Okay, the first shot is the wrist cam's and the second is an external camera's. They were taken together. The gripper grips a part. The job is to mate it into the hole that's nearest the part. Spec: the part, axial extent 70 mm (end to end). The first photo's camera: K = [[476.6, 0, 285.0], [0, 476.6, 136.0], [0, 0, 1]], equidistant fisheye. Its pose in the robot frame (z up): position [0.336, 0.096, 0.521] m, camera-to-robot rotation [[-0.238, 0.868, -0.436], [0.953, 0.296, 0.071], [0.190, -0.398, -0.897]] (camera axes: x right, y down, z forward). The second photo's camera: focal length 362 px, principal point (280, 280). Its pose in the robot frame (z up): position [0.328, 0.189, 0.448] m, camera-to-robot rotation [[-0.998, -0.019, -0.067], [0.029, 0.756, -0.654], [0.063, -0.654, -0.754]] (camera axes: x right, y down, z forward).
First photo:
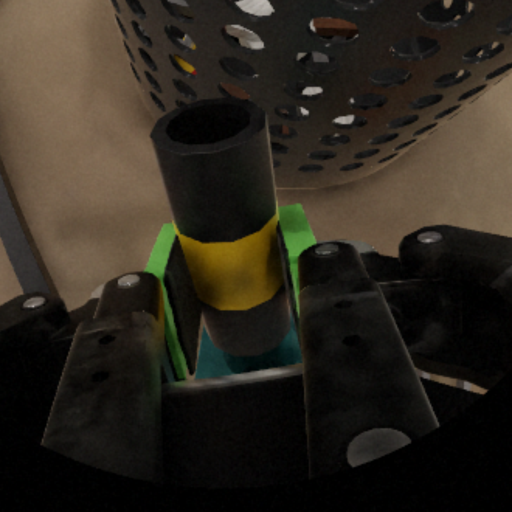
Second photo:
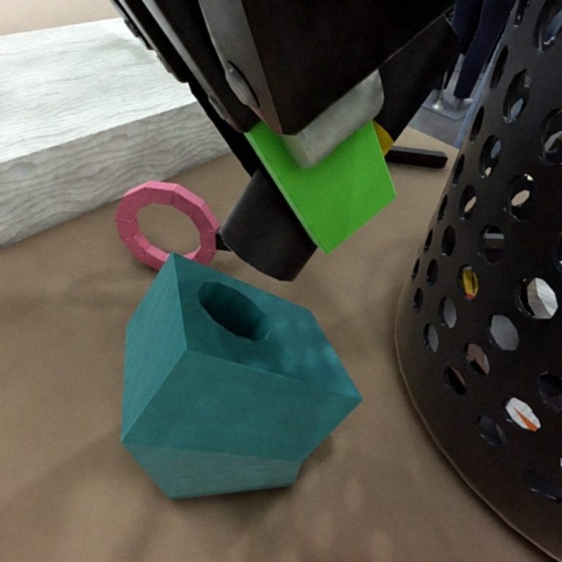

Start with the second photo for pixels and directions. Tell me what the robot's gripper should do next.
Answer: Move the part 4.3 mm right. Then push it straight in.
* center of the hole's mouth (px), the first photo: (262, 348)
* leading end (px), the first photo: (248, 322)
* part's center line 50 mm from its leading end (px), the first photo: (221, 194)
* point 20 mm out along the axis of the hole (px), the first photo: (256, 312)
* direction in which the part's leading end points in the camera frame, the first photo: [0.08, 0.87, 0.49]
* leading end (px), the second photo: (257, 254)
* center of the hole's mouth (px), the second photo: (235, 309)
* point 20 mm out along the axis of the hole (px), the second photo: (270, 260)
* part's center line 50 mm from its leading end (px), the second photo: (361, 100)
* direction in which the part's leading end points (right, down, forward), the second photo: [-0.56, 0.77, 0.30]
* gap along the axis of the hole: 19.3 mm
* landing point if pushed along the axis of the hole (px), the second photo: (224, 301)
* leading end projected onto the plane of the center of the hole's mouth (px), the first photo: (255, 357)

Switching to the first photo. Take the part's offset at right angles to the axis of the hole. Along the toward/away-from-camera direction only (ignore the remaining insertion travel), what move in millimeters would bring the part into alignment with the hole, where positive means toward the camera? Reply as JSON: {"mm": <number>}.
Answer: {"mm": -3.2}

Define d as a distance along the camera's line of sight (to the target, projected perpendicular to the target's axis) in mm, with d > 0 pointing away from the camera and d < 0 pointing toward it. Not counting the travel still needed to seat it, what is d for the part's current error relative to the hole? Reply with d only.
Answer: -3.2
